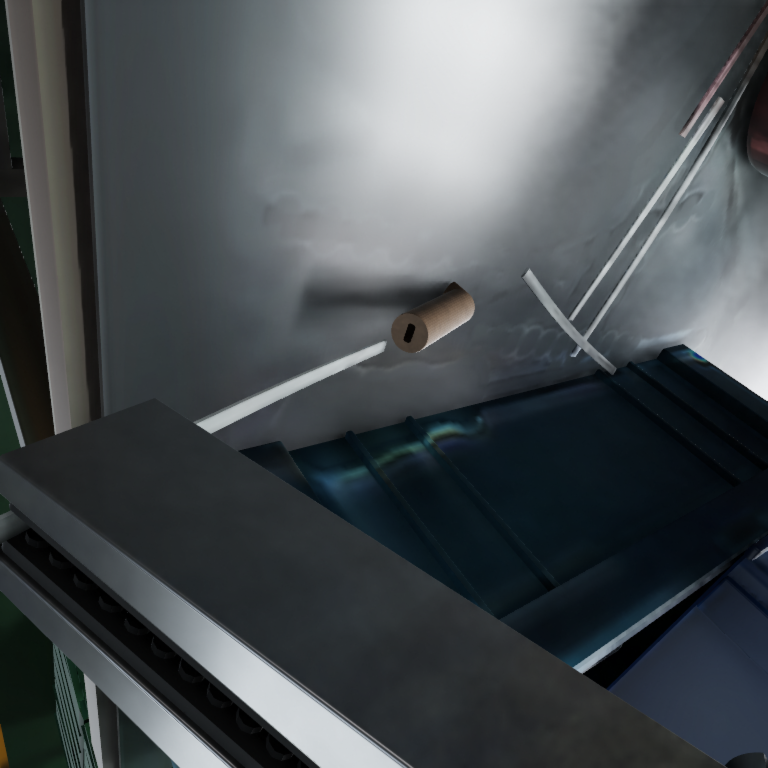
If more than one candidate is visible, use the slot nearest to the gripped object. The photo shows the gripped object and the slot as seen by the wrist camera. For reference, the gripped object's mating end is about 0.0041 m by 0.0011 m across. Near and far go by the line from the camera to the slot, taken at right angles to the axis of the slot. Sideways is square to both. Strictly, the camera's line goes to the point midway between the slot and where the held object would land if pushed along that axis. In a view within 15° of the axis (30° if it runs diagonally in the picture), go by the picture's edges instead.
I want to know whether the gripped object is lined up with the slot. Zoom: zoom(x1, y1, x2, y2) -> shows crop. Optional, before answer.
zoom(300, 280, 420, 400)
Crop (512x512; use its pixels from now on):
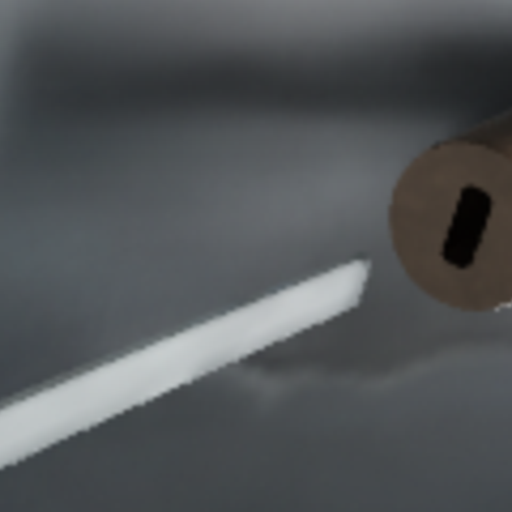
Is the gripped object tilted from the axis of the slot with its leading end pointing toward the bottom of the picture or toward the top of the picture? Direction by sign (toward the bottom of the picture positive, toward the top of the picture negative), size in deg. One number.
+1
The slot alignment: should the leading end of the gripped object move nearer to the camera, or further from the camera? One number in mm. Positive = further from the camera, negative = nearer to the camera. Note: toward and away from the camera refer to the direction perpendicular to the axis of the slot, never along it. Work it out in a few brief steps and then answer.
Leading end at [356, 279], slot at [466, 227]
Gap along the axis ≈ 1.2 mm
Pushed straight in, it lands at [366, 274]
Its miss has a component of 111.0 px further from the camera
Scale that way ≈ 14.85 px/mm
Offset = 111.0 / 14.85 = 7.5 mm
=> -7.5
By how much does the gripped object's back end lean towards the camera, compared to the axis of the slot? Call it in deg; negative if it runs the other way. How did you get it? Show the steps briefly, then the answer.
If it were straight, the gripped object would be seen about 30° from end-on
It's seen about 27° from end-on
Its back end leans 30 - 27 = 3° nearer to the camera, so its leading end points further from the camera
=> +3
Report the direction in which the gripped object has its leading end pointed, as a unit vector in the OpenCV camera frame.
[0.40, -0.25, 0.88]
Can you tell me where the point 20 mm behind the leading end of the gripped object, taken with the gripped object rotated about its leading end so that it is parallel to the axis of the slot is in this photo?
[188, 371]
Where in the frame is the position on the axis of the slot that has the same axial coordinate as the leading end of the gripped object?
[458, 232]
